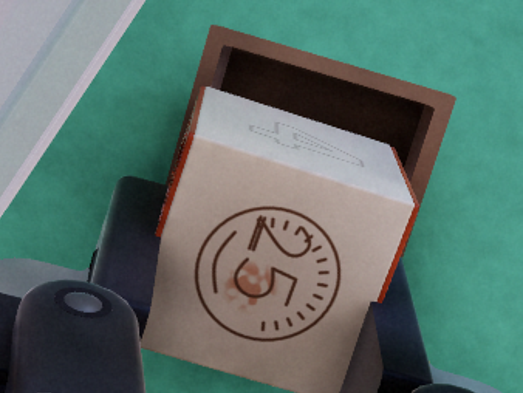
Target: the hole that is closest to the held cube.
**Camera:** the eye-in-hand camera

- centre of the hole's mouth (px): [298, 175]
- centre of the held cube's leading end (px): [266, 205]
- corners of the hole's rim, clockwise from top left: [221, 43], [435, 107], [371, 302], [166, 241]
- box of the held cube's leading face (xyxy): [142, 82, 394, 319]
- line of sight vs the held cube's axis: 17°
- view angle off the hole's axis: 12°
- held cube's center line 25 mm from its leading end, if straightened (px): [250, 248]
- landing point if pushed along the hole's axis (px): [268, 201]
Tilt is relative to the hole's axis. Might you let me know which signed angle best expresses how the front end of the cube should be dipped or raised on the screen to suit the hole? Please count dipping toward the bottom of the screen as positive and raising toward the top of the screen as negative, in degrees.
+5°
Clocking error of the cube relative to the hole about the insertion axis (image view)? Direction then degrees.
CW 3 deg
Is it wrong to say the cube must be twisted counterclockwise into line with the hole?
No
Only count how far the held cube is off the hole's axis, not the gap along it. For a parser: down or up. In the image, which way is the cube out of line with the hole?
down
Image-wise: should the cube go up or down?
Up
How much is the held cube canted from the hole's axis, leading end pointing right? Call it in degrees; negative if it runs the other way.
-6
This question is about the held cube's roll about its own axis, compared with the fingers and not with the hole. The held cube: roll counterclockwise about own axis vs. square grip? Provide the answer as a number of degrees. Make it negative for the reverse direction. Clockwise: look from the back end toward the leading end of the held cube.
-1
